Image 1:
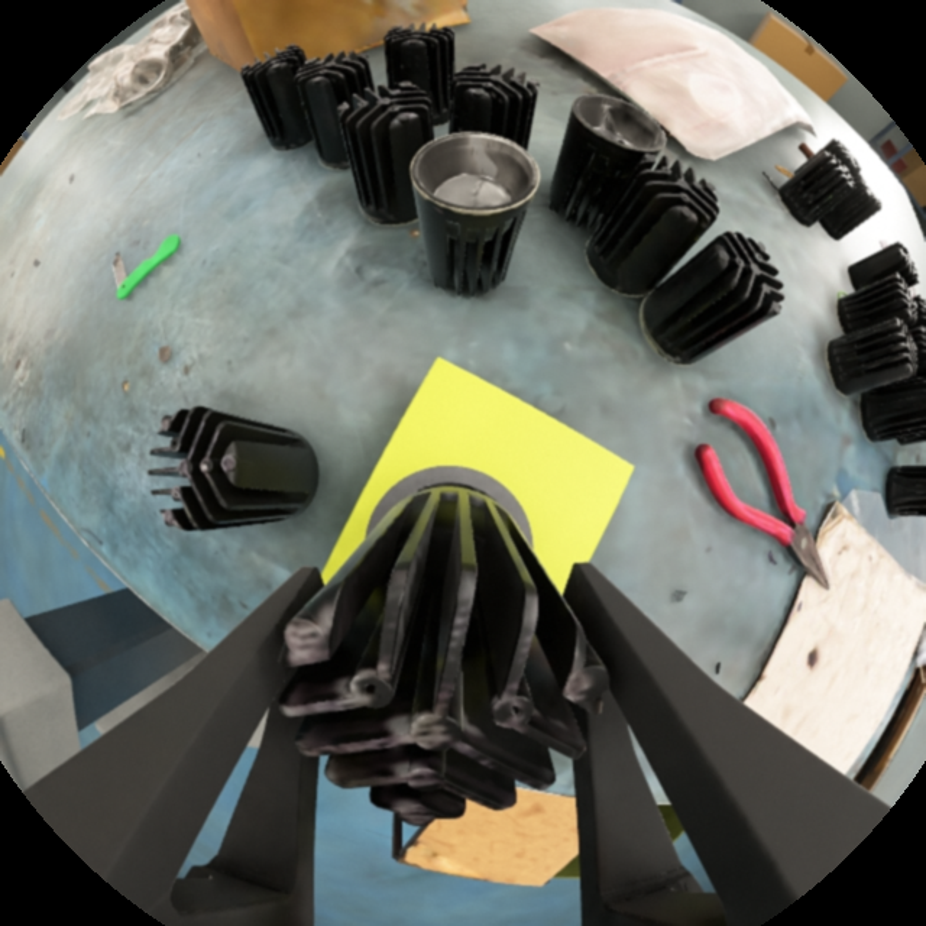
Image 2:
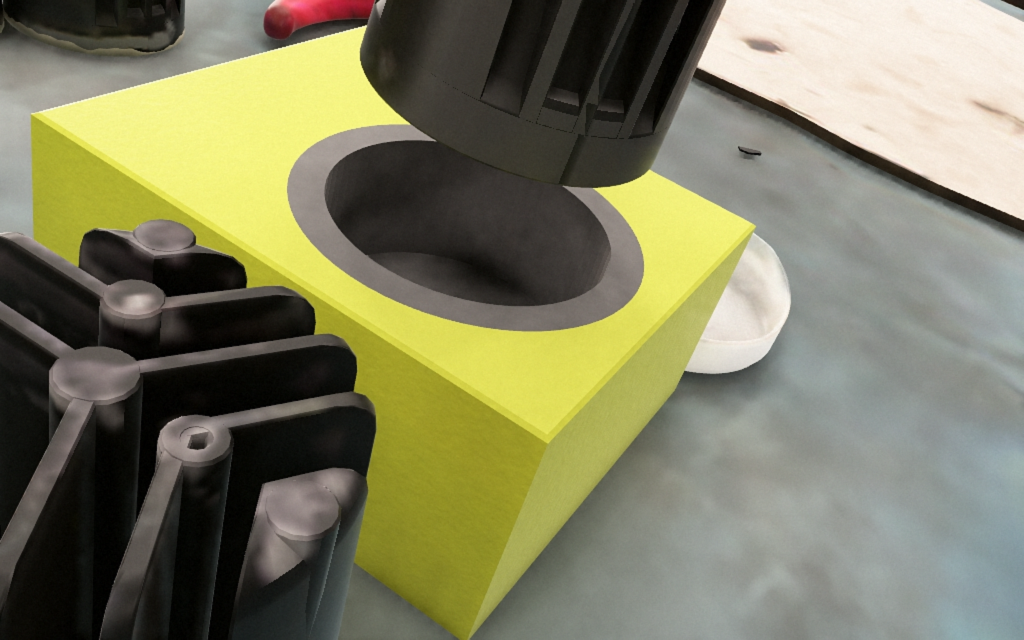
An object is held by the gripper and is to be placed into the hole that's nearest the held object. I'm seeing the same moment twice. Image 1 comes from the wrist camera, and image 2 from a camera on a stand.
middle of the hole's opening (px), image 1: (448, 551)
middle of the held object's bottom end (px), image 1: (448, 566)
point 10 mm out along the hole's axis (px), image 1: (448, 556)
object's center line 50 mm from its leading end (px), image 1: (442, 643)
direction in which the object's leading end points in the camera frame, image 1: [-0.02, -0.02, 1.00]
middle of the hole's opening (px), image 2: (471, 214)
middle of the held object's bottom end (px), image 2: (511, 98)
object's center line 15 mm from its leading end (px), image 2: (545, 10)
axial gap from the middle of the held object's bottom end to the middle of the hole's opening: 22 mm
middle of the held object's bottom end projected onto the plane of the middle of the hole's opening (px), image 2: (477, 216)
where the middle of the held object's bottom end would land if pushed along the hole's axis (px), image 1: (448, 553)
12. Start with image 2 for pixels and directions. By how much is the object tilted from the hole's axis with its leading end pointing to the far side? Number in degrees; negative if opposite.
1
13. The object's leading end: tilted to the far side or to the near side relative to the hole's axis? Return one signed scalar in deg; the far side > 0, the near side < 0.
1
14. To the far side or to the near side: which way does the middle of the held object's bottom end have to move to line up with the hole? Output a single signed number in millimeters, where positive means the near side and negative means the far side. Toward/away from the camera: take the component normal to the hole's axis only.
0
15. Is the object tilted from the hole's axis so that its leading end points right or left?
left
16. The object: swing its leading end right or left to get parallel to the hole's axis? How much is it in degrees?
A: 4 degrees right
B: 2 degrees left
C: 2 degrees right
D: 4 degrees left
A
